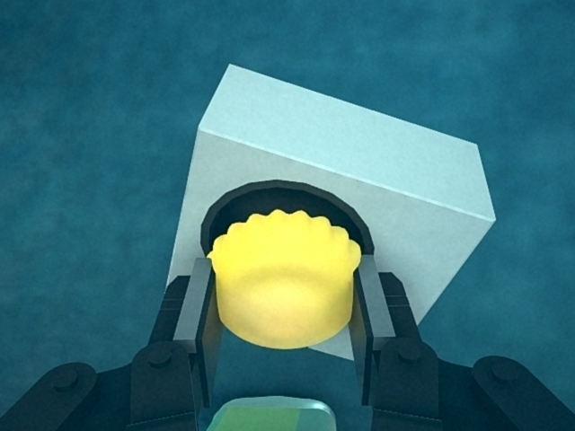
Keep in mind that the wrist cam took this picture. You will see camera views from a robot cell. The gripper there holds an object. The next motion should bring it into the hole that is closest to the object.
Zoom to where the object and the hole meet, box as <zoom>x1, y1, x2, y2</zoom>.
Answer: <zoom>90, 111, 410, 431</zoom>
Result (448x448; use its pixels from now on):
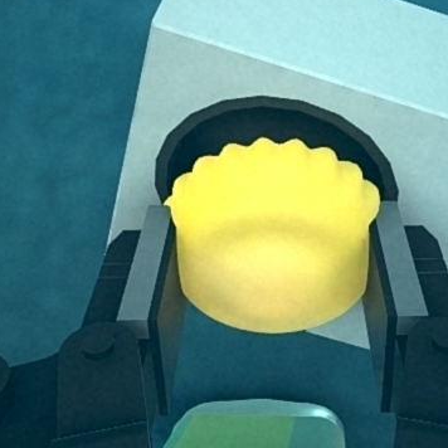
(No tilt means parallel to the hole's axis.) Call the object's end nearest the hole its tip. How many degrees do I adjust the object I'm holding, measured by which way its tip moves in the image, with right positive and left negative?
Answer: 7°
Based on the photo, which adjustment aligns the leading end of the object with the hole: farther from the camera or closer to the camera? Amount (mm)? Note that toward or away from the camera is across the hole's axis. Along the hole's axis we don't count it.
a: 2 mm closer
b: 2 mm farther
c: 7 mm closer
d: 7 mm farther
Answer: a
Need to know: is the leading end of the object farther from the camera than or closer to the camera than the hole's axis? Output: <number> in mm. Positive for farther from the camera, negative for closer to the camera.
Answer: 2
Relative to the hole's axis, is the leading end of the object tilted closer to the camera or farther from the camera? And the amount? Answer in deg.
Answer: 1 degree farther
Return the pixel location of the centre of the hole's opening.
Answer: (274, 194)
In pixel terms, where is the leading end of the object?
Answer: (273, 213)
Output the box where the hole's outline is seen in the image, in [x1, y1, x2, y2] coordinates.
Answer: [167, 106, 385, 267]
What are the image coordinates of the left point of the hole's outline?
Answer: (165, 174)
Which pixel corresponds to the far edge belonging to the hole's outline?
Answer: (261, 265)
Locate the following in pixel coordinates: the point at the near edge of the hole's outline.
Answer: (290, 108)
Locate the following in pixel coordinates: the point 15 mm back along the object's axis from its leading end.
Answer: (273, 266)
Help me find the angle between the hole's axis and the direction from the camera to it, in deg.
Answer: 45
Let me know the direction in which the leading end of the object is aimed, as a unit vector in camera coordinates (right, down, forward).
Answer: [0.00, -0.64, 0.76]
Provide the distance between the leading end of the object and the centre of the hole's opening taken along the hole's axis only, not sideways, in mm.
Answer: 4
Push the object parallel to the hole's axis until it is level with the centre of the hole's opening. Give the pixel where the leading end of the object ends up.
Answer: (276, 201)
